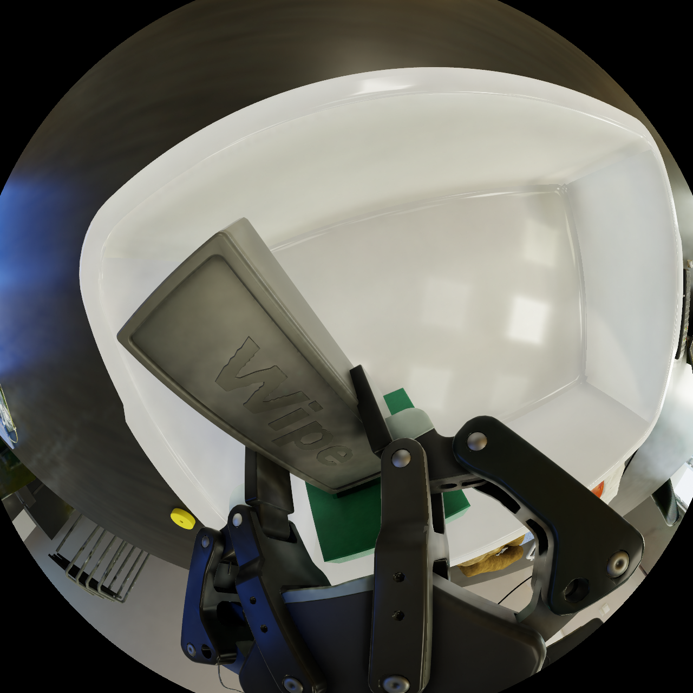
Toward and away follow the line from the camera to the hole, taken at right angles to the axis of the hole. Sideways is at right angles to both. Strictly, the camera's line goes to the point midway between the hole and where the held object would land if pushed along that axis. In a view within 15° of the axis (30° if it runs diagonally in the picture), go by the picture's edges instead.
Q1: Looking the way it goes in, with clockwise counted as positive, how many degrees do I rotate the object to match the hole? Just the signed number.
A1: -4

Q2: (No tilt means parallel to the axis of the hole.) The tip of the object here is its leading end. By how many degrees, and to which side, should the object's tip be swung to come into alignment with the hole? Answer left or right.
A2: 13 degrees, left

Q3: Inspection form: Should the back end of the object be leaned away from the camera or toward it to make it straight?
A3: The back end should be leaned 5° toward the camera.

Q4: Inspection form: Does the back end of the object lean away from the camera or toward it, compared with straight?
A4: The back end leans 5° away from the camera.

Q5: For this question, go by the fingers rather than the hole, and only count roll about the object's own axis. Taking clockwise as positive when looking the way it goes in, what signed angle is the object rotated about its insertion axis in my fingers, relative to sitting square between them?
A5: 2°

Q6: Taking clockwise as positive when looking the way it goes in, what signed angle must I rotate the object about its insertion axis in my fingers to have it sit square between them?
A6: -2°
